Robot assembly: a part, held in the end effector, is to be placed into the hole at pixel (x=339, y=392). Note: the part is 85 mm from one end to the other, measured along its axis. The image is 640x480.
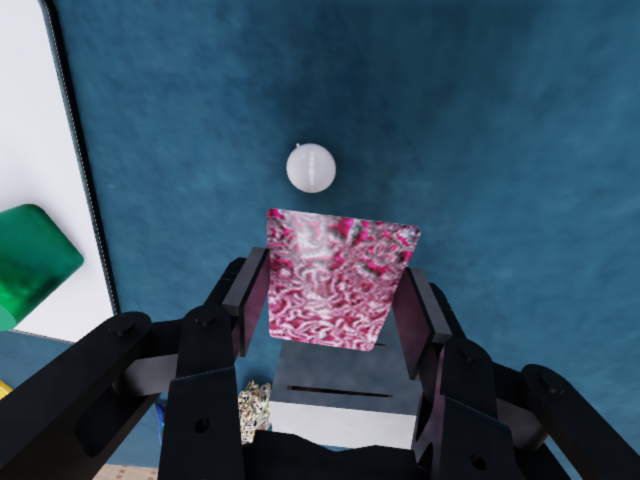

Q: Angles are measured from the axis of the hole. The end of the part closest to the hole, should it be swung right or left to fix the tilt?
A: It should be swung right.
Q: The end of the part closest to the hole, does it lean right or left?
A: It leans left.
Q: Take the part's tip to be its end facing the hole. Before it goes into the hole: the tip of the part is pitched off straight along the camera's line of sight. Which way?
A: Away from the lens
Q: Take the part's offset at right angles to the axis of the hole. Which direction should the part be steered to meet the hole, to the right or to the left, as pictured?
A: It should be steered to the right.
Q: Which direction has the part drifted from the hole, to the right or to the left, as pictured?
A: It has drifted to the left.
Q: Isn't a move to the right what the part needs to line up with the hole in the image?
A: Yes
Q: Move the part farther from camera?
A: No
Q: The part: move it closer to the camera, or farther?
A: Closer
